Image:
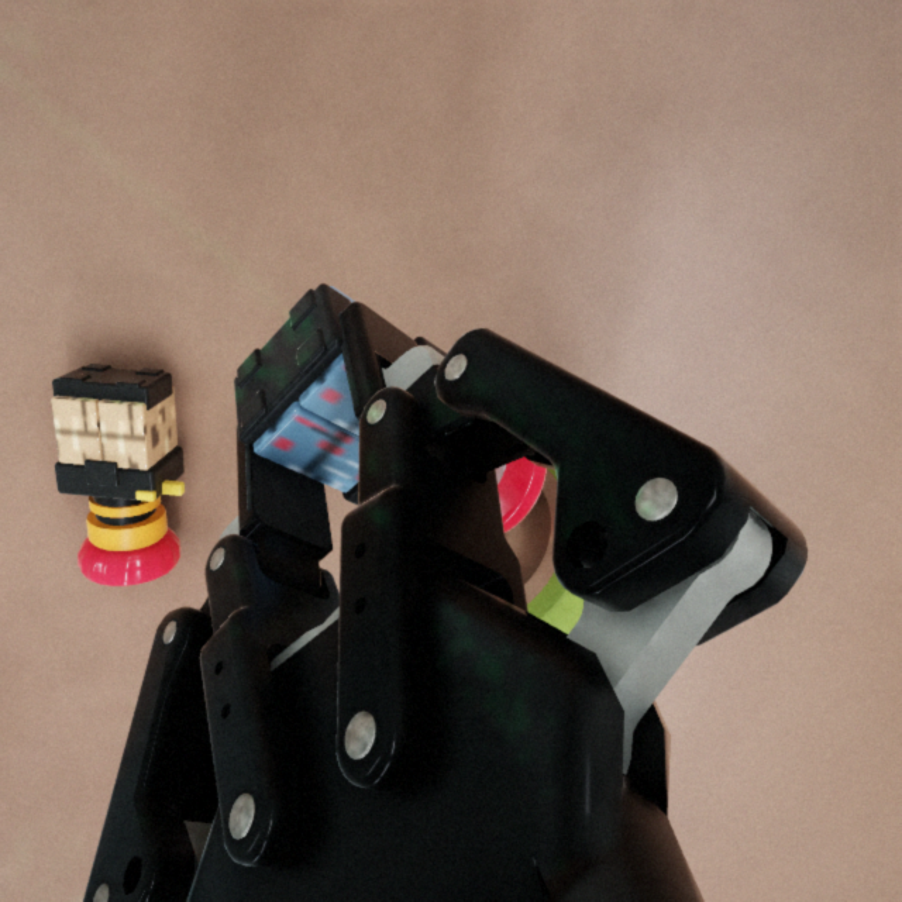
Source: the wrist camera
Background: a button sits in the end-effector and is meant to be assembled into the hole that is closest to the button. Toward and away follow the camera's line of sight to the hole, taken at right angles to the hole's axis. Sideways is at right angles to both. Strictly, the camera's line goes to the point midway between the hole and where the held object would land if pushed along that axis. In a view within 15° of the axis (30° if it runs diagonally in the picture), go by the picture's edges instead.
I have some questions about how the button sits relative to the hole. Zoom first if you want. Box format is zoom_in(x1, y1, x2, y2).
zoom_in(160, 260, 690, 790)
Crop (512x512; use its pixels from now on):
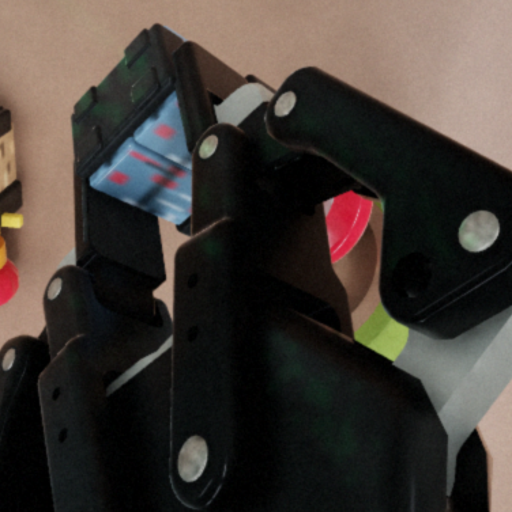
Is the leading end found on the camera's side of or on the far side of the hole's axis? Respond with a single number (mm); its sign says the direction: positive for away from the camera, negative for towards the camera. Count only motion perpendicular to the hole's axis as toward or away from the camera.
-0.1
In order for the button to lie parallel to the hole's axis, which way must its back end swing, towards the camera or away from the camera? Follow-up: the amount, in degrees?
towards, 6 deg
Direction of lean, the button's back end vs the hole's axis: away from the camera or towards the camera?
away
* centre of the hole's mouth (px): [317, 264]
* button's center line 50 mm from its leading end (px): [209, 148]
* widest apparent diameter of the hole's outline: 136 px
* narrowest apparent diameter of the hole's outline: 107 px
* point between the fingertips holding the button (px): [157, 115]
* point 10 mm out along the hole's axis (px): [299, 255]
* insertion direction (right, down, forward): [0.58, 0.38, 0.72]
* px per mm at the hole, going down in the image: 3.1
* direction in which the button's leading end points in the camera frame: [0.67, 0.37, 0.64]
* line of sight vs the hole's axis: 38 deg
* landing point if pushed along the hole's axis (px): [342, 222]
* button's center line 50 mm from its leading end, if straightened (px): [225, 146]
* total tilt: 7 deg
